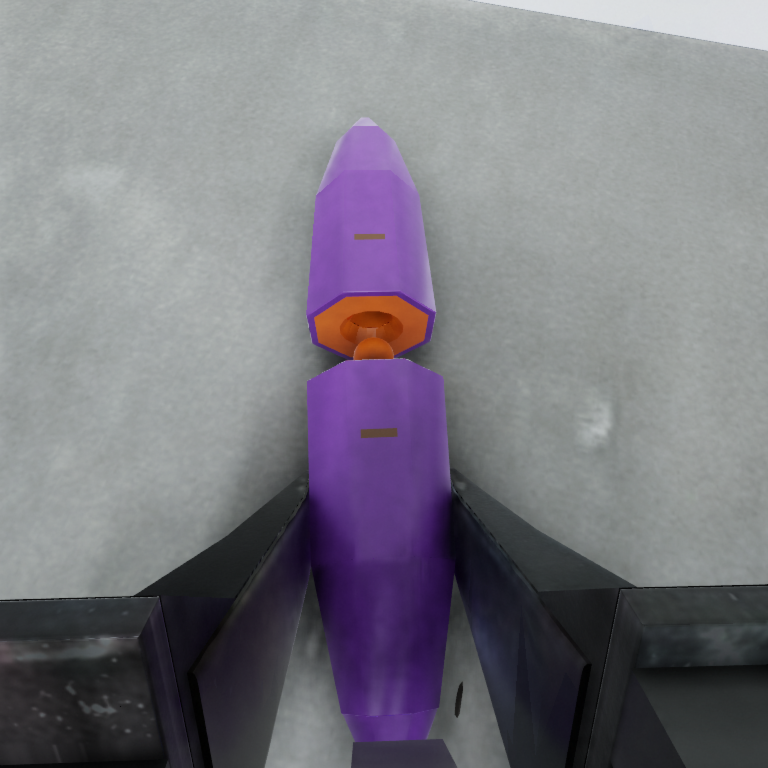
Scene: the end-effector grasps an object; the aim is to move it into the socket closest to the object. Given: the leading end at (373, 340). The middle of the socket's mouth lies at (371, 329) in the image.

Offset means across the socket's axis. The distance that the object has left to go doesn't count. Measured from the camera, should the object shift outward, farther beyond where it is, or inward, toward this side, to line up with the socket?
Inward

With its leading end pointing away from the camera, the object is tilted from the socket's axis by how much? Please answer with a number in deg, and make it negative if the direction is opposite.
-0.5

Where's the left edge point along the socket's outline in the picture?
(340, 329)

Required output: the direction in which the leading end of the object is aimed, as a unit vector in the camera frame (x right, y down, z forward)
[-0.05, -0.90, 0.43]

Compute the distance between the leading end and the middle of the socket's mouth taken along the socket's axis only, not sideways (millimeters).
2.5 mm

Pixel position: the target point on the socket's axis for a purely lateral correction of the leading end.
(371, 336)

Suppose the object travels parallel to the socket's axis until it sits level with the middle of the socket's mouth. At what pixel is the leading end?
(372, 332)
